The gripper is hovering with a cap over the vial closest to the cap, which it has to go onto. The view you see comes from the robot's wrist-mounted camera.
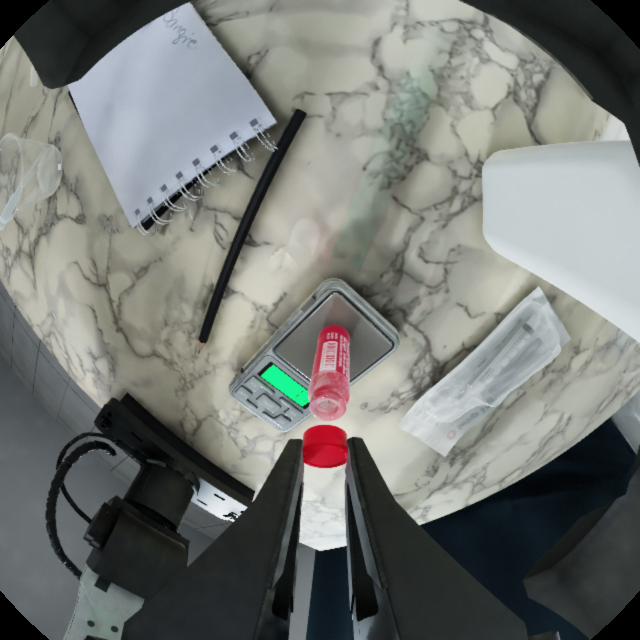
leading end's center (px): (325, 436)
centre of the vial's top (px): (327, 409)
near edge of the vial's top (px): (328, 395)
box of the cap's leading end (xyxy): [303, 424, 347, 447]
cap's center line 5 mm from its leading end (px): (325, 448)
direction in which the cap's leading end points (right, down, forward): [0.02, -0.56, 0.83]
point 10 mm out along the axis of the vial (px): (325, 426)
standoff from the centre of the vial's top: 18.1 mm
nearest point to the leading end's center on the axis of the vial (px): (324, 441)
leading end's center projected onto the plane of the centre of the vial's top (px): (328, 403)
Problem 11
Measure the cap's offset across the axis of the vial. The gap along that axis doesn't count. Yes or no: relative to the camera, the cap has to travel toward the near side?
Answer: No
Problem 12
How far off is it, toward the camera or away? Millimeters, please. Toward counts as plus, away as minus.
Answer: +3.2 mm
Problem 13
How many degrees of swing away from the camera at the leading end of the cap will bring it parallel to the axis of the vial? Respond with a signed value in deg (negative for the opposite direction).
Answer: 8
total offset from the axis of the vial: 3.2 mm
